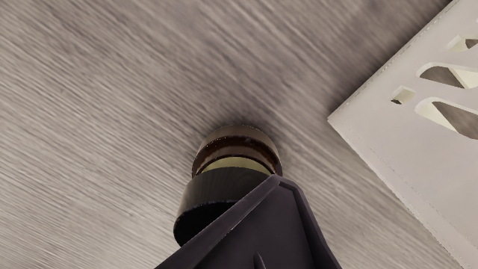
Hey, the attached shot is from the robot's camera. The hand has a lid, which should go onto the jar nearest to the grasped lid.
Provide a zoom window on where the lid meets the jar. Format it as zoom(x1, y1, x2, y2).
zoom(180, 100, 330, 250)
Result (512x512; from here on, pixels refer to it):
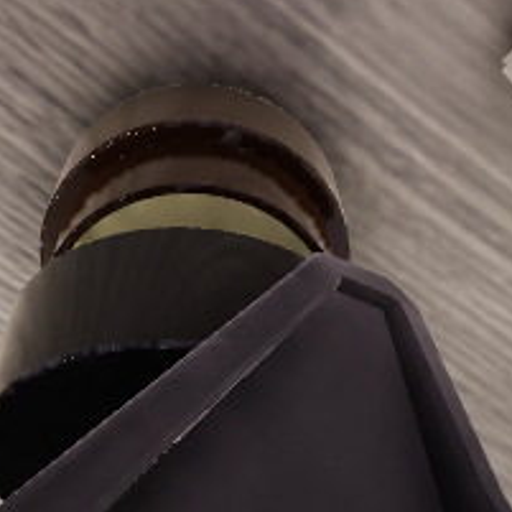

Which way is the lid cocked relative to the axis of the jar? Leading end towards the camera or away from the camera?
towards
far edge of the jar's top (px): (183, 436)
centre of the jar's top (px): (191, 318)
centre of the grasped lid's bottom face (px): (188, 354)
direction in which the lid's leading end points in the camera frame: [0.04, -0.61, 0.79]
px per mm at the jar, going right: 7.6
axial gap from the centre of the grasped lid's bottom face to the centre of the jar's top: 7.3 mm
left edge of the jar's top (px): (39, 308)
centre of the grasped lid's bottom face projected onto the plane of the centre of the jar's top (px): (191, 318)
